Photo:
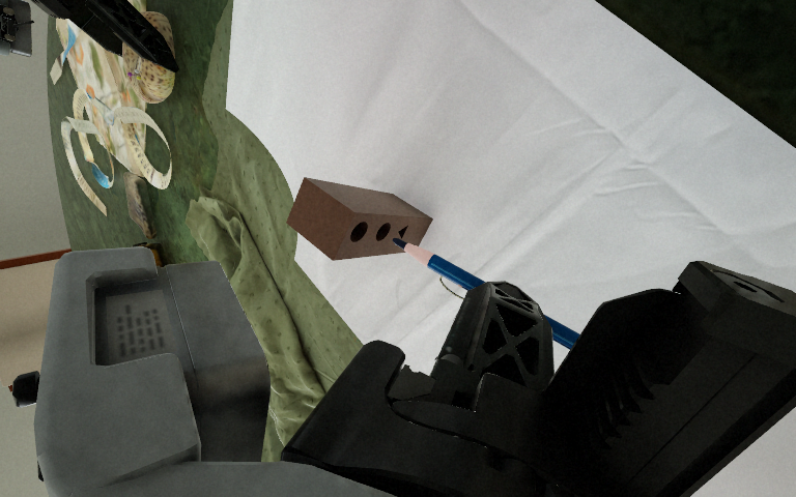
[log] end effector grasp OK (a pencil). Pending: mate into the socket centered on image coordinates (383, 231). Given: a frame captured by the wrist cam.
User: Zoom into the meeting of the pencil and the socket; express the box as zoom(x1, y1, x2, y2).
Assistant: zoom(360, 180, 470, 290)
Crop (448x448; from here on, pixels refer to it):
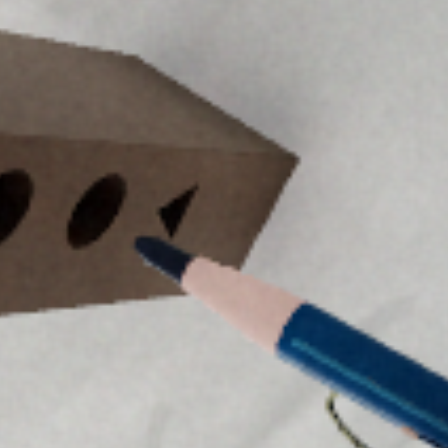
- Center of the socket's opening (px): (96, 211)
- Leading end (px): (135, 240)
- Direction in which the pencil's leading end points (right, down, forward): [-0.80, -0.46, 0.38]
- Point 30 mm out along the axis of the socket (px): (288, 345)
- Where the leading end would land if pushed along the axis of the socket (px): (69, 194)
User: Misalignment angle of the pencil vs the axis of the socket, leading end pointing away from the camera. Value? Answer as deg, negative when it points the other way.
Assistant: -2
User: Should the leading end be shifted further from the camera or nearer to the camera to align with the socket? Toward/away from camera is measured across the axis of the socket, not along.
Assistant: Further
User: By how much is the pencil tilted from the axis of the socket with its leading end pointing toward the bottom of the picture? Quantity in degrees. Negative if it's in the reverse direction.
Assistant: 5
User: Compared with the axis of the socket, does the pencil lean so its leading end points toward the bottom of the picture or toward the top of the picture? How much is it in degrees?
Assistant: 5 degrees down
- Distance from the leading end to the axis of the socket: 8 mm
